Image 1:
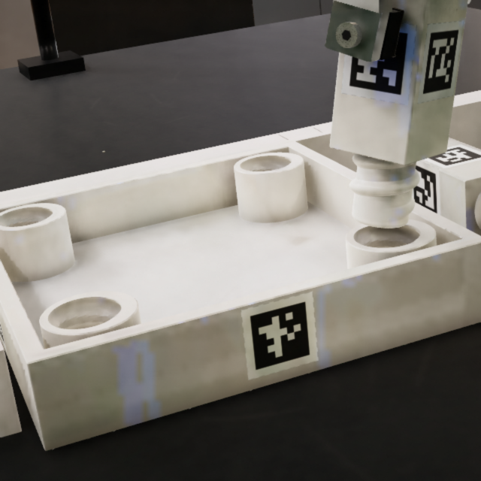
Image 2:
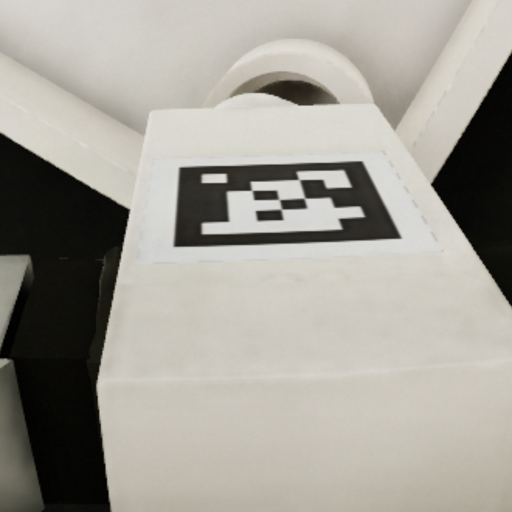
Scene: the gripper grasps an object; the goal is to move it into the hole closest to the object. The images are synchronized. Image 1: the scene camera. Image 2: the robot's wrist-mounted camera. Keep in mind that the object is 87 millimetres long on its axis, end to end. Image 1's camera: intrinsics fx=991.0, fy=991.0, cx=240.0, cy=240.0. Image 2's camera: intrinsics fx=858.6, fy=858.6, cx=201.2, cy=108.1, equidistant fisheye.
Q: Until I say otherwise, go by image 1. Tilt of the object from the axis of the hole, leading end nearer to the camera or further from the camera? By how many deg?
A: nearer, 4 degrees
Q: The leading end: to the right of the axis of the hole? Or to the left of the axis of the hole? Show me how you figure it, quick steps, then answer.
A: Leading end at (379, 220), hole at (386, 234)
Gap along the axis ≈ 7.1 mm
Pushed straight in, it lands at (380, 239)
Its miss has a component of 6.2 px to the left
Scale that way ≈ 2.81 px/mm
Offset = 6.2 / 2.81 = 2.2 mm
Answer: left
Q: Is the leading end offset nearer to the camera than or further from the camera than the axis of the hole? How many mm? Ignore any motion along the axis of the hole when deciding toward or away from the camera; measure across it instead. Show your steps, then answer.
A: Image 1: leading end at (379, 220), hole at (386, 234)
Image 2: leading end at (253, 149), hole at (283, 139)
Let g be the gap along the axis, d the offset away from image 1's camera, and s the offset to the right in image 1
s ≈ -2.2 mm
In image 1 it looks 5.2 mm out along the axis: 0.93 g + 0.37 d = 5.2
In image 2 it looks 2.8 mm out along the axis: 0.22 g - 0.7 d + 0.68 s = 2.8
Solving: g = 7.1 mm, d = -3.9 mm
Answer: nearer, 3.9 mm
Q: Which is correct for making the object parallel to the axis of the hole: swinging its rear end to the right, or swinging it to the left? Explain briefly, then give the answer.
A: Leading end at (379, 220)
50 mm back along its center line: (397, 80)
If it were straight, that would be at (371, 81)
The difference has a component of 25.8 px to the right
At about 2.99 px/mm, that's 25.8 / 2.99 = 8.6 mm
Its rear end leans asin(8.6 / 50) = 10° that way, so its leading end points to the left
Answer: left
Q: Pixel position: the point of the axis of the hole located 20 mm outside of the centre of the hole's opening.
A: (383, 182)
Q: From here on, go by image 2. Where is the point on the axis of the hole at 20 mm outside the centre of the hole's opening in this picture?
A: (276, 167)
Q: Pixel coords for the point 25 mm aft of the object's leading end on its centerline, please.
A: (264, 209)
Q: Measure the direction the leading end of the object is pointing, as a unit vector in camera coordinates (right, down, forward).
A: [0.00, -0.28, 0.96]
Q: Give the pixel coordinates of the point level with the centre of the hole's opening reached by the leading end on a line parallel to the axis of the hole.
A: (257, 140)
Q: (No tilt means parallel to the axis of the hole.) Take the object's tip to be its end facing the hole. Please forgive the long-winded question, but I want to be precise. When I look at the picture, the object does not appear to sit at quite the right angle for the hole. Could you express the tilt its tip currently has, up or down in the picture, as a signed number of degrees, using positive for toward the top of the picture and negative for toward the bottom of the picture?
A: +6°
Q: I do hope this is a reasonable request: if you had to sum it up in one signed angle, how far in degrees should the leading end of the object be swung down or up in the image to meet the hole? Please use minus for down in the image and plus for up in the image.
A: -6°
